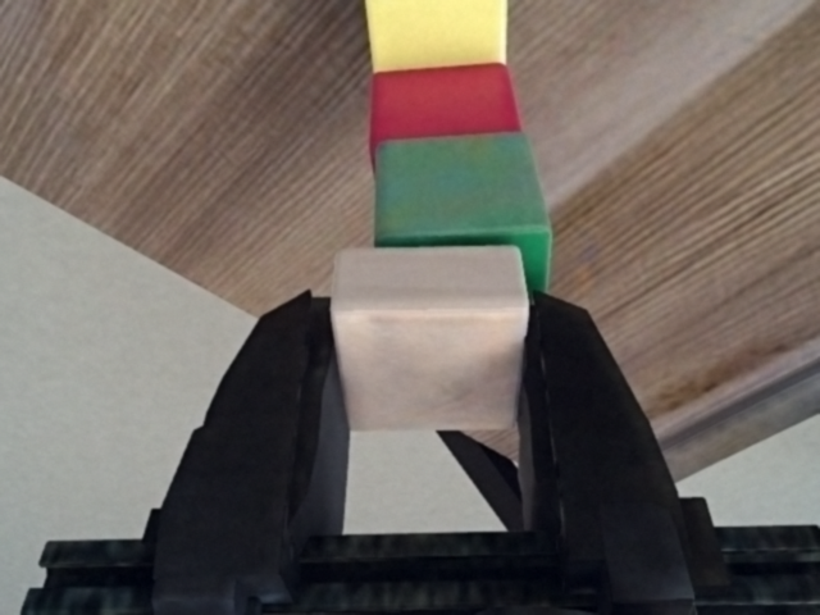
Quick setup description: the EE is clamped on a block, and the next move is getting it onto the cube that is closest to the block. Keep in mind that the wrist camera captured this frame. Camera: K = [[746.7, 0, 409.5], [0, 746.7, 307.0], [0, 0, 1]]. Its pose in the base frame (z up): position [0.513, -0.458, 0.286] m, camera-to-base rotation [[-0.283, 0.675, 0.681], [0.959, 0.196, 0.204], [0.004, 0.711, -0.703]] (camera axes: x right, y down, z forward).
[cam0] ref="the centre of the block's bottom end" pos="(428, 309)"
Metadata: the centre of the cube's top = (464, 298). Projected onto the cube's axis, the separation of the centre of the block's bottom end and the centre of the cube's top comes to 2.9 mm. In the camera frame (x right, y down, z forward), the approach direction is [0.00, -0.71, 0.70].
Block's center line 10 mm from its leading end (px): (429, 353)
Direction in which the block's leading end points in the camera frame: [0.01, -0.71, 0.71]
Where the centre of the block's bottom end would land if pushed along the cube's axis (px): (428, 297)
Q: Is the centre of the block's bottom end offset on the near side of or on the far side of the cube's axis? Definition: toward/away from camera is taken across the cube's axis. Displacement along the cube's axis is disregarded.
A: Near side
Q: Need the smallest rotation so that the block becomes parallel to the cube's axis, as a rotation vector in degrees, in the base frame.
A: [-1, 0, 0]
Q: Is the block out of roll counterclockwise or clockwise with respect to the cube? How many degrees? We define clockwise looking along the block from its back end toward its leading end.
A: Clockwise, 2°
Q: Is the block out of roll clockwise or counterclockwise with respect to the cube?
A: Clockwise
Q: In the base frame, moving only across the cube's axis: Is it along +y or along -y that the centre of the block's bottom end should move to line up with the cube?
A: +y
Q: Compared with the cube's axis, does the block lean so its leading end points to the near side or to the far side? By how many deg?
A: 0°
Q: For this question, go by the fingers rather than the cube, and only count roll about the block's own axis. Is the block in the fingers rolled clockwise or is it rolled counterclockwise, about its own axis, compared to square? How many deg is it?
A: Clockwise, 1°
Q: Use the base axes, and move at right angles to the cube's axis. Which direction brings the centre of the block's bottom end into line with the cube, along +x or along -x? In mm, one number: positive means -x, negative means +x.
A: 1.6
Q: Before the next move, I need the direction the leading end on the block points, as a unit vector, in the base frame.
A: [0.00, 0.01, -1.00]
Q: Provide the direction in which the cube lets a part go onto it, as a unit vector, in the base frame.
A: [0.00, 0.00, -1.00]
